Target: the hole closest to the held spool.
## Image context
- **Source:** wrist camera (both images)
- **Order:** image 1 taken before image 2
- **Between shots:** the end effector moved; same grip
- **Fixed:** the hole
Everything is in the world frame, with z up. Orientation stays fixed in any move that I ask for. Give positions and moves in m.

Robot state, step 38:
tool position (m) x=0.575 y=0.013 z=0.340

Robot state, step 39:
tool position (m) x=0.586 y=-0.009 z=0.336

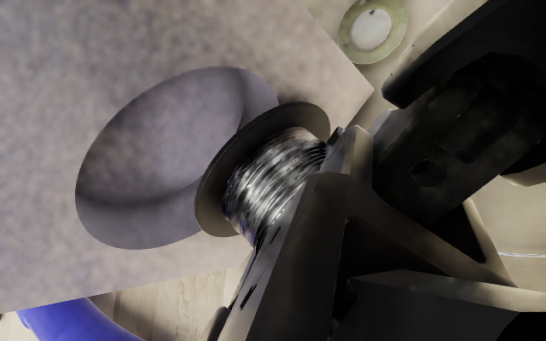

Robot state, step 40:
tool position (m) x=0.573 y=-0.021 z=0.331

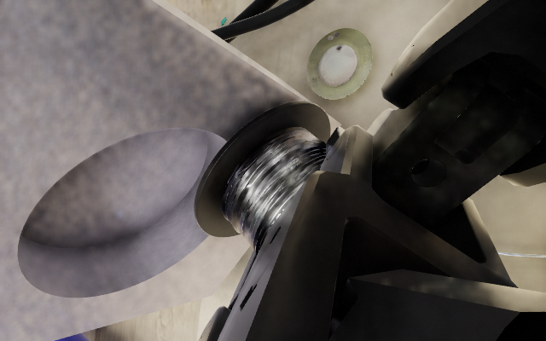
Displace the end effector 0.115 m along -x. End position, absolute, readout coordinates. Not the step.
x=0.458 y=-0.021 z=0.331
